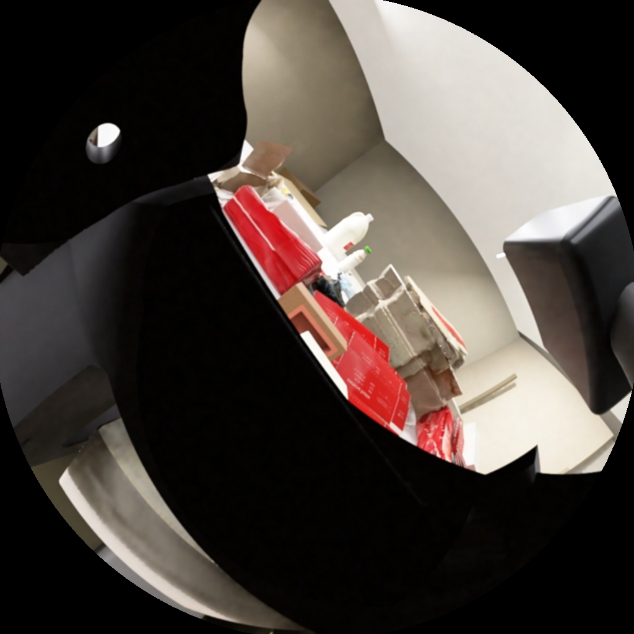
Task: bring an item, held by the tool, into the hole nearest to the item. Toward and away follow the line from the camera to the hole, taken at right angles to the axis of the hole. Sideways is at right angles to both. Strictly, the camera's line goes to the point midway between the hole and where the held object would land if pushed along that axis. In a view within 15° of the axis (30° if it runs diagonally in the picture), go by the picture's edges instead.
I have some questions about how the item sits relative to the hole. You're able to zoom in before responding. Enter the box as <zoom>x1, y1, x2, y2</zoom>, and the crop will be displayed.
<zoom>200, 250, 390, 440</zoom>
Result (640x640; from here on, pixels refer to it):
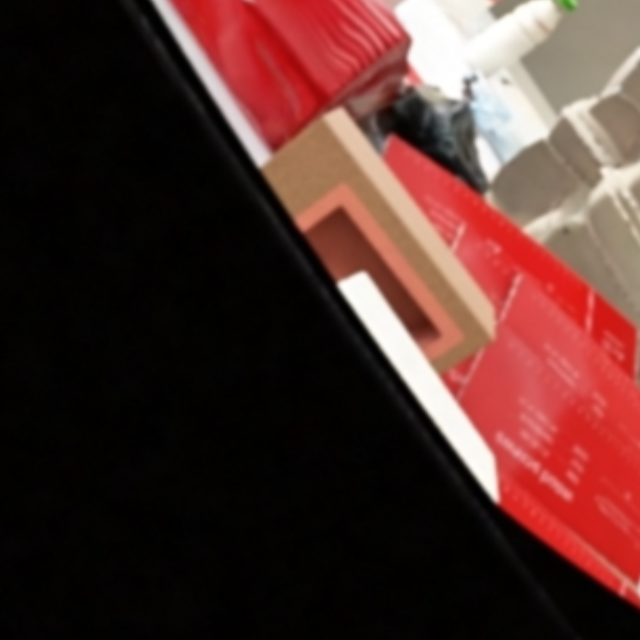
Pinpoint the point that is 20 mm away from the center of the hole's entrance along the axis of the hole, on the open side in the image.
(313, 336)
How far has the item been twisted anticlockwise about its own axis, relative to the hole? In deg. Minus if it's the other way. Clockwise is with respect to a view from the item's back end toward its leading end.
-1
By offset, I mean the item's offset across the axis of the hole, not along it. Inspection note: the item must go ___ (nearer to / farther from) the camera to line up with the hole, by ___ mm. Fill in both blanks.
Farther from, 11 mm
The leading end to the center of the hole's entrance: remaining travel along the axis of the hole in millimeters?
107 mm
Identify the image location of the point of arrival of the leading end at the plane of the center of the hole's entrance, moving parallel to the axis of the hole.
(372, 320)
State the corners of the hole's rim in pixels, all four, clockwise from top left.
(207, 304), (341, 203), (443, 335), (306, 424)
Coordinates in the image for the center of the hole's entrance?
(322, 320)
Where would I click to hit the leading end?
(327, 433)
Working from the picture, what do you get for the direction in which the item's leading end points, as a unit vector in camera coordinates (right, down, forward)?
[0.09, 0.00, 1.00]
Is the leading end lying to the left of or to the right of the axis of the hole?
right
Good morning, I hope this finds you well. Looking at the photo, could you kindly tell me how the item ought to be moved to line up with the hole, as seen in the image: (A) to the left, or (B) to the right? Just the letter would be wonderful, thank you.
A
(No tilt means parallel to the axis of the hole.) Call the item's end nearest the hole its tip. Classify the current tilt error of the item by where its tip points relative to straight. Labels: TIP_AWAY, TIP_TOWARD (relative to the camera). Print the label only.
TIP_AWAY
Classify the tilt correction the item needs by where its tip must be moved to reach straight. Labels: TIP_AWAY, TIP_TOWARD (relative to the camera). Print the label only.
TIP_TOWARD
